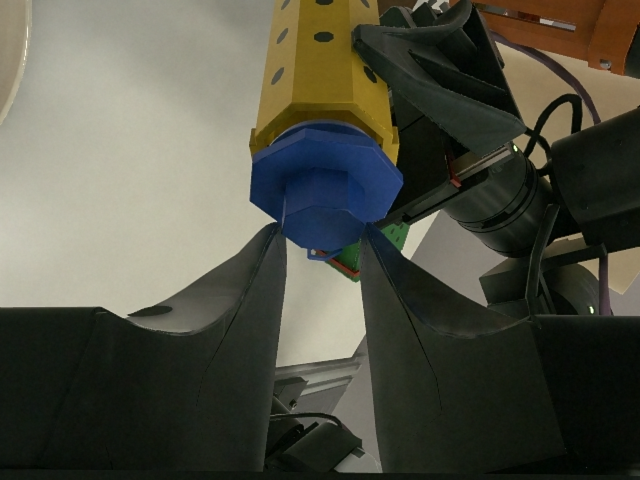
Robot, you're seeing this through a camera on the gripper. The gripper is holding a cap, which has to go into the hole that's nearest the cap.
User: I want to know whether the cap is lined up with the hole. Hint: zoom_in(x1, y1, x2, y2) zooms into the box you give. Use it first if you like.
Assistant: zoom_in(180, 70, 400, 290)
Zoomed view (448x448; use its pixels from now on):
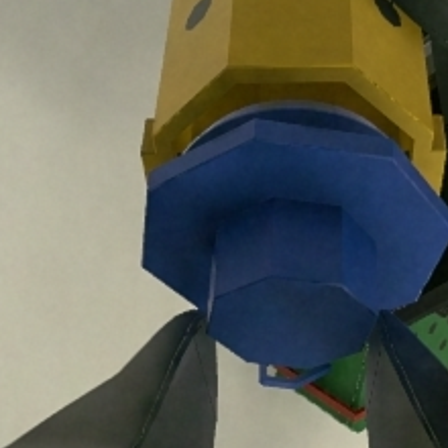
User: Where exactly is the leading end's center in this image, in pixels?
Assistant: (294, 177)
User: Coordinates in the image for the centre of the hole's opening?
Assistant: (292, 178)
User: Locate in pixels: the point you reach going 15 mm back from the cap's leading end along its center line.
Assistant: (292, 251)
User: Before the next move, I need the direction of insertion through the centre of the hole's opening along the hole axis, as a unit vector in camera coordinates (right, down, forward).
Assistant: [0.02, -0.81, 0.58]
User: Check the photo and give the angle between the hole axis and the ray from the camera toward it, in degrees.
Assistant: 43.7
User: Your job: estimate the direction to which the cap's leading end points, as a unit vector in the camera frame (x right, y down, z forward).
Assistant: [0.02, -0.86, 0.52]
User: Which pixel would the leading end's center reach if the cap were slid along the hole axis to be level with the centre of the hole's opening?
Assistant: (294, 156)
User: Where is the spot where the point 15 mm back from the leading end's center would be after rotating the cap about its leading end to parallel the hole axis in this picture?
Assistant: (293, 246)
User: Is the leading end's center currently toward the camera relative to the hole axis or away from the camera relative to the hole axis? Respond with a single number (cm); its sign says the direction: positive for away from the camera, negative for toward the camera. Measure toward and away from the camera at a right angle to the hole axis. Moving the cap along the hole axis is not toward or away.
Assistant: -0.50
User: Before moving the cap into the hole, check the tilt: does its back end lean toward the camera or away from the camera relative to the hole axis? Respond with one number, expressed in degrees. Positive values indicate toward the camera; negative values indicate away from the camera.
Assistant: -4.6
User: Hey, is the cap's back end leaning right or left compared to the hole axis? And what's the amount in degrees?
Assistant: 0.3° left
